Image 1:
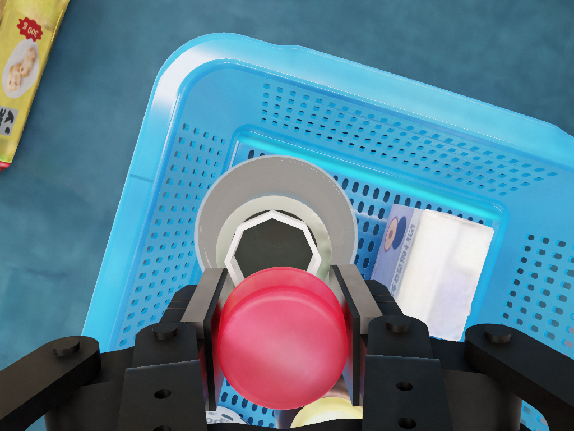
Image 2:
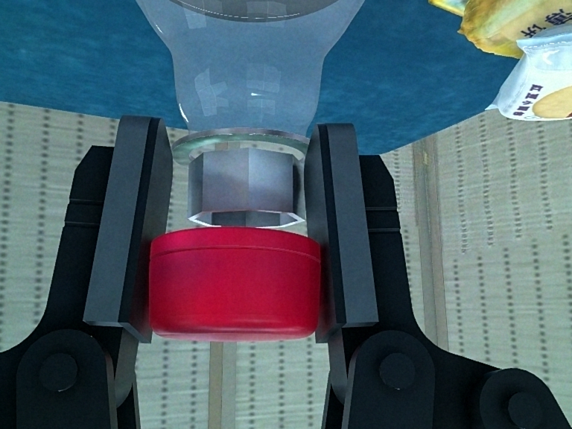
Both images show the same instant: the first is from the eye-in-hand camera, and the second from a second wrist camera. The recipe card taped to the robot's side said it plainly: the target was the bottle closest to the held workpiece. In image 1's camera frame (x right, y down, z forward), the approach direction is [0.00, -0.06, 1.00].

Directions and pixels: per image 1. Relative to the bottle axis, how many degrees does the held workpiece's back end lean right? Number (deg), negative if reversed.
1
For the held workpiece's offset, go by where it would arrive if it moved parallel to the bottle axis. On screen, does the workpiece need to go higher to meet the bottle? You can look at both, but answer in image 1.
Yes
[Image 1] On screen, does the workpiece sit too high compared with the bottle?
No
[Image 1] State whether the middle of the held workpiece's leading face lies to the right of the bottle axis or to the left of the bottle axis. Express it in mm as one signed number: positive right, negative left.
2
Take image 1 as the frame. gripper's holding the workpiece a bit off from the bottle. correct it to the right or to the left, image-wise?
to the left
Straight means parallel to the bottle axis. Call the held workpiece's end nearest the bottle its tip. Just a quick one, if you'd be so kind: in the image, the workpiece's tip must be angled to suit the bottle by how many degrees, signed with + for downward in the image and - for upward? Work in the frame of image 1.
+6°
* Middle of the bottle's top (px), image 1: [272, 260]
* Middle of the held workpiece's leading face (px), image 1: [282, 326]
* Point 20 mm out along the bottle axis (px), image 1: [270, 273]
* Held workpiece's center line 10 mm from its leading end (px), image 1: [282, 342]
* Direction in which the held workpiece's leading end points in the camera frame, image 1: [-0.02, -0.17, 0.99]
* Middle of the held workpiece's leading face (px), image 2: [236, 247]
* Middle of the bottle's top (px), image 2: [247, 219]
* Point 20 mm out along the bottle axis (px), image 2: [246, 314]
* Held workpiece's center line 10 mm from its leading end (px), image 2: [235, 302]
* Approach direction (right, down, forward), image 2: [0.00, -0.98, 0.18]
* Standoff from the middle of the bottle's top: 8 mm
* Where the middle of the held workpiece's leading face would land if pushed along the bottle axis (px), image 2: [237, 206]
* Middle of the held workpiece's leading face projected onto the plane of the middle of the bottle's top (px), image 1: [282, 318]
